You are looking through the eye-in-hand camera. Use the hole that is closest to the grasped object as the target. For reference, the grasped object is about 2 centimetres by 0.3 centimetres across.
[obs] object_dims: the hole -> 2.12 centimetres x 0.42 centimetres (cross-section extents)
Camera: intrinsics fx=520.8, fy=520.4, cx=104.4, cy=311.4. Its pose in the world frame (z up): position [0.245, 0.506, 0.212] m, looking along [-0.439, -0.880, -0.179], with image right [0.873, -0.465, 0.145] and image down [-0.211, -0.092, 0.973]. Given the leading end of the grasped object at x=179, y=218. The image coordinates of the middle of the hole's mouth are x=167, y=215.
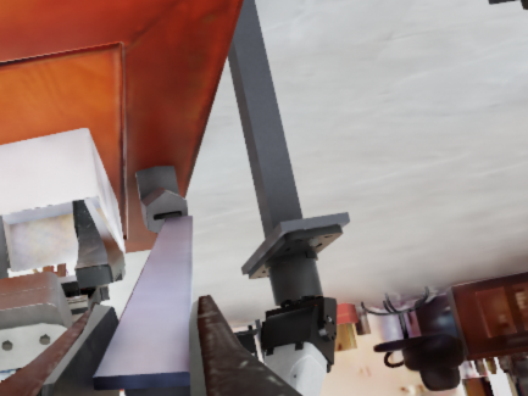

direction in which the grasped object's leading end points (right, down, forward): [0.16, -0.28, 0.95]
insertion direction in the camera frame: [-0.04, -0.34, 0.94]
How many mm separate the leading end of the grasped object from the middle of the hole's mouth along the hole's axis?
Can't tell exactly when looking along the axis: roughly 0 to 33 mm. A look from the side would settle it.
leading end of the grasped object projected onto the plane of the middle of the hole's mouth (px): x=178, y=218
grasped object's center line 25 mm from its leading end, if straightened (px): x=185, y=225
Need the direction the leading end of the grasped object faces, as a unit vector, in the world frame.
[-0.22, -0.88, -0.42]
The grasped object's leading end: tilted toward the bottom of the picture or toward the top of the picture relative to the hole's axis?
down
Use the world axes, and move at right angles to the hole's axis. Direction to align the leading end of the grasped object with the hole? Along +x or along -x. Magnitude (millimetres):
-x, 6 mm
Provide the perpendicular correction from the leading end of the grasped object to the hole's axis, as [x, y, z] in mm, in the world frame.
[-6.3, 5.0, -2.9]
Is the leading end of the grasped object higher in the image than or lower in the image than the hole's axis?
lower
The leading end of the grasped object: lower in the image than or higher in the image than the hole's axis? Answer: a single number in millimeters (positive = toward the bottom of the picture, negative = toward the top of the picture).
2
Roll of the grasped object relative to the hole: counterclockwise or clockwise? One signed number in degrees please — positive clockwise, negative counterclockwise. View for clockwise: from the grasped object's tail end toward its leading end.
0.7
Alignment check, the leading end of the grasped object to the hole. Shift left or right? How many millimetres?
left, 8 mm
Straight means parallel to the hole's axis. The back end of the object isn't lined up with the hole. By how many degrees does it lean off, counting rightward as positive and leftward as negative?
-11.8°
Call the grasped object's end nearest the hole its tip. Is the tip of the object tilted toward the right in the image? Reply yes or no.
yes
